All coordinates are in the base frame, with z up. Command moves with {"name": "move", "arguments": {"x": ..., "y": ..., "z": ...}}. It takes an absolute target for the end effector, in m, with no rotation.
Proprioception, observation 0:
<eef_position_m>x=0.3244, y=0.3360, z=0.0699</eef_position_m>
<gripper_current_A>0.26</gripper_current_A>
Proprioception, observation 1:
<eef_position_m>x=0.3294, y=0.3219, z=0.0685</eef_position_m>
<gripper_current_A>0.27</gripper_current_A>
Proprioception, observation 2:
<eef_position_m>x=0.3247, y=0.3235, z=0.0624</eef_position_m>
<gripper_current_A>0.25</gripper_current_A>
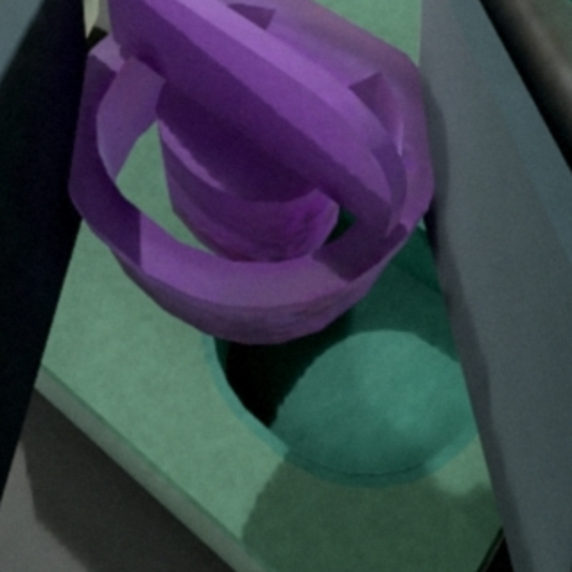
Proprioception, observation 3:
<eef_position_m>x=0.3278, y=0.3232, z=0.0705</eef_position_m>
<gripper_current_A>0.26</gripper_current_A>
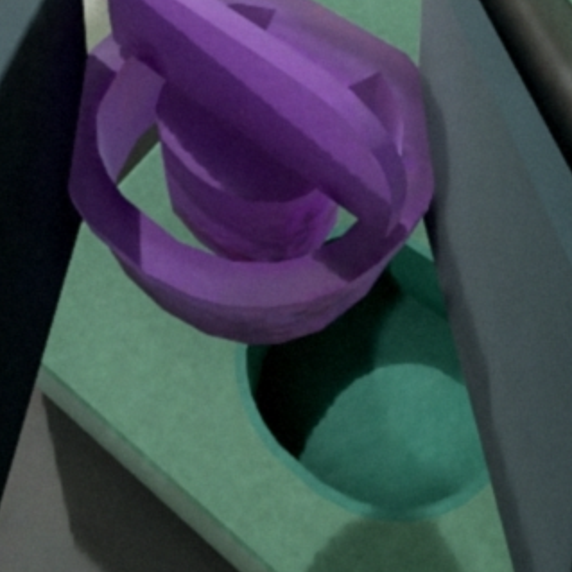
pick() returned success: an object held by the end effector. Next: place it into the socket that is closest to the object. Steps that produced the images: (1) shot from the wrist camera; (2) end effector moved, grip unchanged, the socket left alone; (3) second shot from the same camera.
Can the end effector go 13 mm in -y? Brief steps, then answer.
Now at x=0.3278, y=0.3232, z=0.0705
Move by x=0.0000, y=-0.0130, z=0.0000
x: 0.3278 + 0.0000 = 0.3278
y: 0.3232 - 0.0130 = 0.3102
z: 0.0705 + 0.0000 = 0.0705
Answer: {"name": "move", "arguments": {"x": 0.3278, "y": 0.3102, "z": 0.0705}}
